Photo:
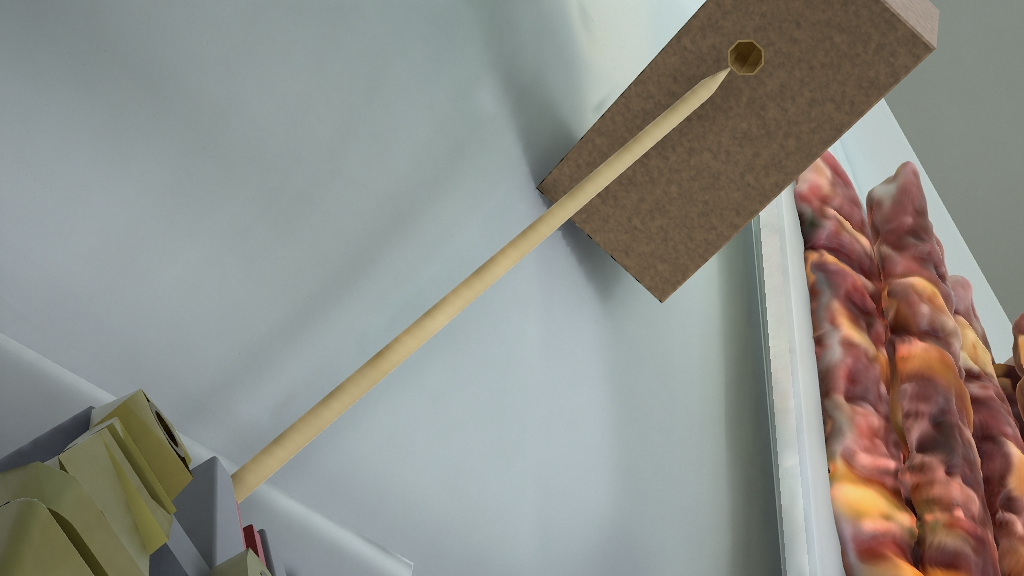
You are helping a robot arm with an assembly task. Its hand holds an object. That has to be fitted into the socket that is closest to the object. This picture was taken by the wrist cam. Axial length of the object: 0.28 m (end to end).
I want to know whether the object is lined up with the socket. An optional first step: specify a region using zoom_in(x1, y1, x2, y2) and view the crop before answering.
zoom_in(670, 0, 800, 130)
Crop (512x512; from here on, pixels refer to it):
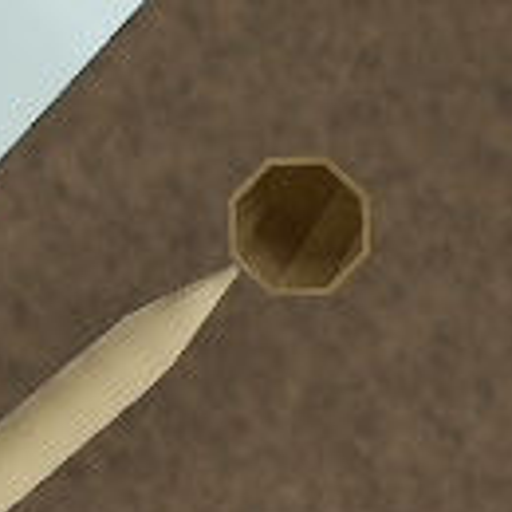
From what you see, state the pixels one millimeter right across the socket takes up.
15.4
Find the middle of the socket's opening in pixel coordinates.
(298, 226)
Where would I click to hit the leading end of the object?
(234, 269)
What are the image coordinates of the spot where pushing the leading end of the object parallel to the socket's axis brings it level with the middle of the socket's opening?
(273, 212)
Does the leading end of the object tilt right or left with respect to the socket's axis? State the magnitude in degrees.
right, 17°
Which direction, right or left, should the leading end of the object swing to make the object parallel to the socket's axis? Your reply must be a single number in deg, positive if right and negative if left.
-17
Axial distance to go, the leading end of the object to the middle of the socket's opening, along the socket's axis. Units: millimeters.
15.0 mm
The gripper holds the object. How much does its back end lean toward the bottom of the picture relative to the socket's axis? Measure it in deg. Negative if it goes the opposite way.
11
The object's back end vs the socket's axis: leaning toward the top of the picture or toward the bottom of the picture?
down
